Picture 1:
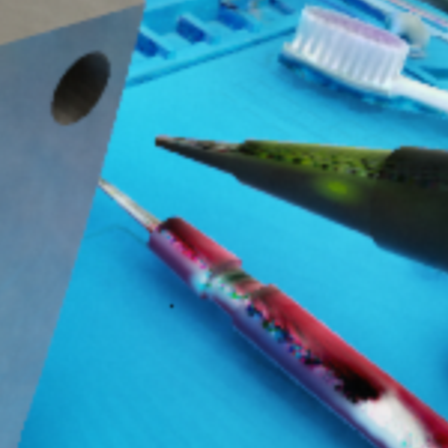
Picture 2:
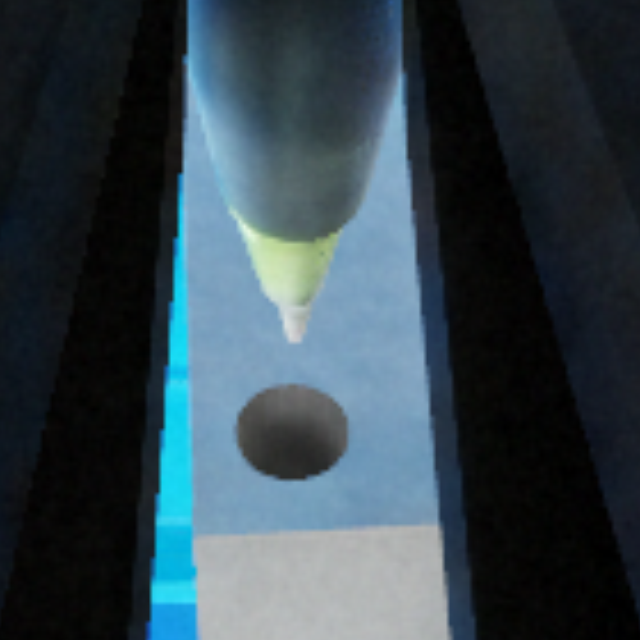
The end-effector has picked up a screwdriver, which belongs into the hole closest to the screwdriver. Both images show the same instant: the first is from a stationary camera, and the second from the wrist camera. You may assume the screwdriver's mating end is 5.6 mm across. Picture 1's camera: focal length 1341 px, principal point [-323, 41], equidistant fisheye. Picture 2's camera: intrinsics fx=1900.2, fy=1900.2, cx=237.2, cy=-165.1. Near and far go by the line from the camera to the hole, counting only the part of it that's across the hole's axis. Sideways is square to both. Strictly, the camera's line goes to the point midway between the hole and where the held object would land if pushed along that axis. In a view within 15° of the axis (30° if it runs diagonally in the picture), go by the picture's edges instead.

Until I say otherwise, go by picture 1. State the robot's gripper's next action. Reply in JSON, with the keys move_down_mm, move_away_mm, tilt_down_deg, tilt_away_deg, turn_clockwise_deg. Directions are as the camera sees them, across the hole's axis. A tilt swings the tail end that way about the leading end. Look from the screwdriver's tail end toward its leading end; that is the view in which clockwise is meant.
{"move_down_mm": 0.2, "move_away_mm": 0.5, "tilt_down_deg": 17, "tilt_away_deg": 11, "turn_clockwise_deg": 0}
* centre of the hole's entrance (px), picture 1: [81, 88]
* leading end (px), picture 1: [157, 140]
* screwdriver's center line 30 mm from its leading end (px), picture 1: [414, 204]
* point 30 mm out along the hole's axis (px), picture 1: [295, 241]
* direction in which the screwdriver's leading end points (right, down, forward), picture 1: [-0.52, -0.14, 0.85]
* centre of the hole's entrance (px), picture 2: [292, 431]
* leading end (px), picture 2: [295, 335]
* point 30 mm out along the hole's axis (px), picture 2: [288, 147]
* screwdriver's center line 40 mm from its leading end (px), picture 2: [292, 74]
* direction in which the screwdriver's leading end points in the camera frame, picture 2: [0.03, 0.58, 0.81]
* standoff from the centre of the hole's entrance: 11.5 mm
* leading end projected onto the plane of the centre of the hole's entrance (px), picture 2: [296, 435]
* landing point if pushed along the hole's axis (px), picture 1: [80, 86]

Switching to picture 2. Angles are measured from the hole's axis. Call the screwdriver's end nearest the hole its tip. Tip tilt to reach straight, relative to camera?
19.6° toward the camera.

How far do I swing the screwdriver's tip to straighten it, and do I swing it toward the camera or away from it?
19.6°, toward the camera
